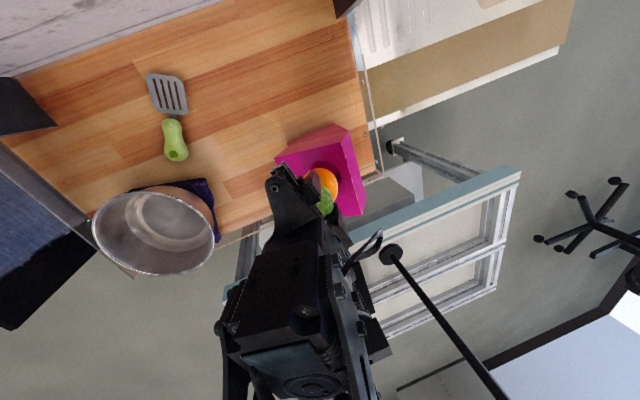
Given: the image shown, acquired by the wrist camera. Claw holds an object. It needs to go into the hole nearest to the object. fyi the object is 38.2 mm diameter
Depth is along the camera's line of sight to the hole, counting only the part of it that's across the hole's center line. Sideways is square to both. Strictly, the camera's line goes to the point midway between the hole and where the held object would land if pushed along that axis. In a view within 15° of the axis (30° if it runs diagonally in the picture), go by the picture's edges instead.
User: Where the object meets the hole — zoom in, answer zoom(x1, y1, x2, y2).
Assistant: zoom(270, 150, 370, 250)
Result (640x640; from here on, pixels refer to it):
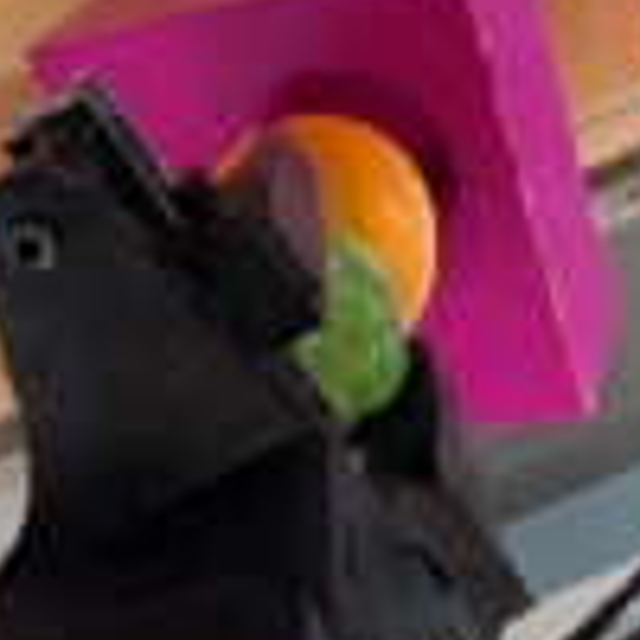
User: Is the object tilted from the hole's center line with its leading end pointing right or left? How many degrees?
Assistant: left, 11°
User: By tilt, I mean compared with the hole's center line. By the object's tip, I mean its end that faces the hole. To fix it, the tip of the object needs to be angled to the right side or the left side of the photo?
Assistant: It needs to be angled to the right side.
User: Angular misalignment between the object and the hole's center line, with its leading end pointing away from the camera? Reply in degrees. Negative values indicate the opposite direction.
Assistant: 12
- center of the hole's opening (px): [348, 174]
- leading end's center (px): [319, 218]
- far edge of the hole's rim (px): [302, 252]
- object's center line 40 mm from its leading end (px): [305, 343]
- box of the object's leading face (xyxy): [207, 112, 431, 315]
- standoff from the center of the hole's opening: 15.0 mm
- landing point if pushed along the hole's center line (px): [345, 175]
